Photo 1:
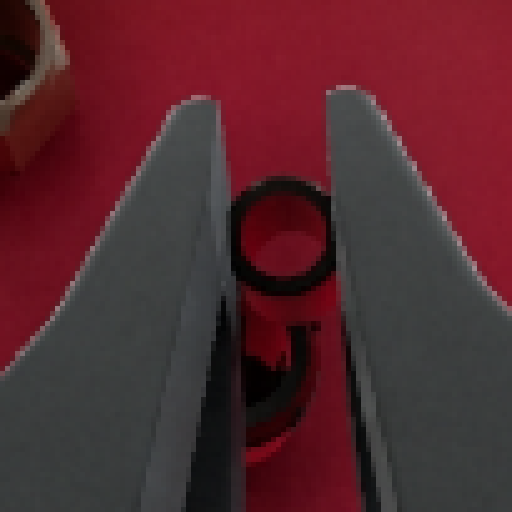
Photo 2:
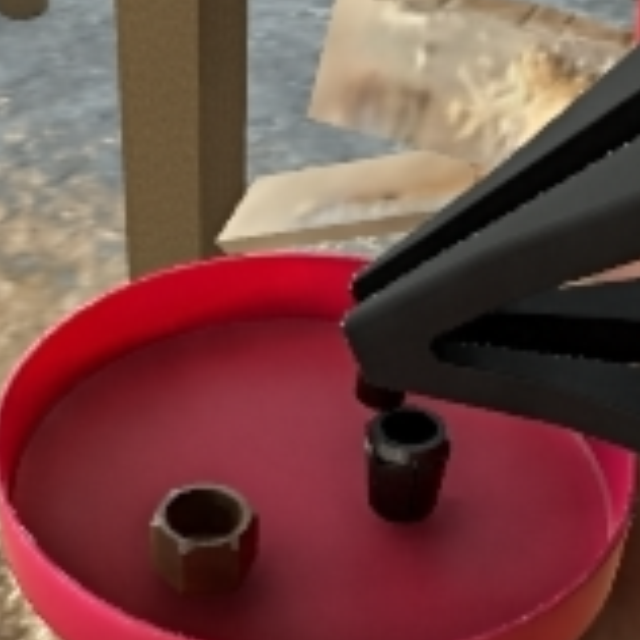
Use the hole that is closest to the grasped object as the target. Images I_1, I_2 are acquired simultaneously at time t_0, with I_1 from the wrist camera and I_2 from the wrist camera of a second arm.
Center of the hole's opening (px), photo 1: [230, 350]
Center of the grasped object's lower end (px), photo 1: [292, 269]
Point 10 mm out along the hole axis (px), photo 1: [229, 316]
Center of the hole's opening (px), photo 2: [409, 427]
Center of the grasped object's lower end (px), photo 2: [379, 394]
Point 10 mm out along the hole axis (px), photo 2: [413, 382]
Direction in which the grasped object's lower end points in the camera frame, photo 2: [-0.13, 0.70, 0.70]
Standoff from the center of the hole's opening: 0.002 m
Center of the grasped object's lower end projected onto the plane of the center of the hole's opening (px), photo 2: [378, 404]
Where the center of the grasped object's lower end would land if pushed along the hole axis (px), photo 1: [291, 278]
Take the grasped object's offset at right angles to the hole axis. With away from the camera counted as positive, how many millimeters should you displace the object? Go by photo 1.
-7 mm
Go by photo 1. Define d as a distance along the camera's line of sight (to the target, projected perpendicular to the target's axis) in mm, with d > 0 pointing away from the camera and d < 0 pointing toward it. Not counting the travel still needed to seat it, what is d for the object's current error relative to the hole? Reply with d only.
7
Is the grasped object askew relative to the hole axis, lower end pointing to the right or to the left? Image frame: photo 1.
Right
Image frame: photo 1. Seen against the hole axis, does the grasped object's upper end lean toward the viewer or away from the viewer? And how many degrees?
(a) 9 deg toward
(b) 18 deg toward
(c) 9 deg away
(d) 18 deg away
a
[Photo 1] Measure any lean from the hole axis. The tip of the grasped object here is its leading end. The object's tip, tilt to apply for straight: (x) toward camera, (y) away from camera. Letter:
x
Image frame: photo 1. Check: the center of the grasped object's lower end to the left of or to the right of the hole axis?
Right
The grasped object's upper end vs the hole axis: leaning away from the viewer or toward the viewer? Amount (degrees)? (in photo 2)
Toward, 5 deg
